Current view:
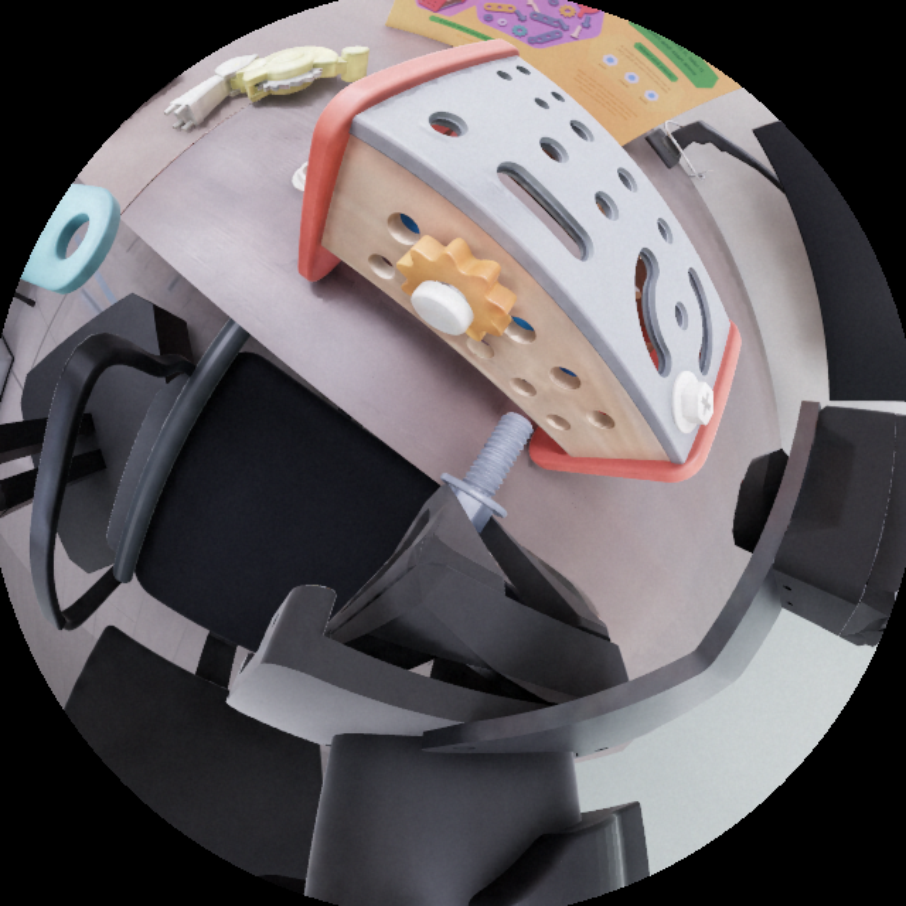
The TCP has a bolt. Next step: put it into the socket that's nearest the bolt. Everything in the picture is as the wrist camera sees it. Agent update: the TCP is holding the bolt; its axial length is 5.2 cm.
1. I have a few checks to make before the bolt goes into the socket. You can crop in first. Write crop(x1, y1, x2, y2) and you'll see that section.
crop(410, 270, 680, 540)
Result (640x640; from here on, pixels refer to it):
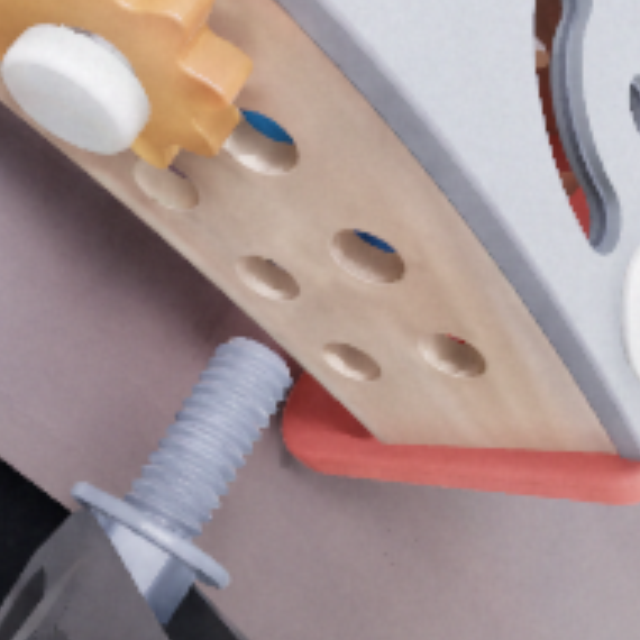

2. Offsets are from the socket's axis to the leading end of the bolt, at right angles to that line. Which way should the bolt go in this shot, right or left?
It should go right.

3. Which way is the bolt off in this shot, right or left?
It's off to the left.

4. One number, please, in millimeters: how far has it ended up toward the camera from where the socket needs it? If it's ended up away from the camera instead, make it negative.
+3 mm

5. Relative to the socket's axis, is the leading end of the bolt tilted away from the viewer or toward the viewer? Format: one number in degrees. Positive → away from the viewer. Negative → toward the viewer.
-4

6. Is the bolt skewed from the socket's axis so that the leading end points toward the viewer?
yes

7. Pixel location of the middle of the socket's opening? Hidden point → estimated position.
[367, 257]

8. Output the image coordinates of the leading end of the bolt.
[261, 358]

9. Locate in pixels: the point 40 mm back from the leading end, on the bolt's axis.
[152, 538]

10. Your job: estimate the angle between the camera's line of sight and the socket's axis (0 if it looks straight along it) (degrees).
56°

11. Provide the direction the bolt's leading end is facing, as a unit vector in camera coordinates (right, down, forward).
[0.54, -0.83, 0.16]

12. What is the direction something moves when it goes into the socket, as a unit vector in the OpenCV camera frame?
[0.50, -0.84, 0.23]

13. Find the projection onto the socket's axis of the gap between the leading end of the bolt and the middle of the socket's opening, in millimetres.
34 mm

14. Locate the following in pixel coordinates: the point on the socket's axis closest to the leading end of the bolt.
[304, 387]

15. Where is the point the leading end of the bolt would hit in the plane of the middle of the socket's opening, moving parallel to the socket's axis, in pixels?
[329, 229]
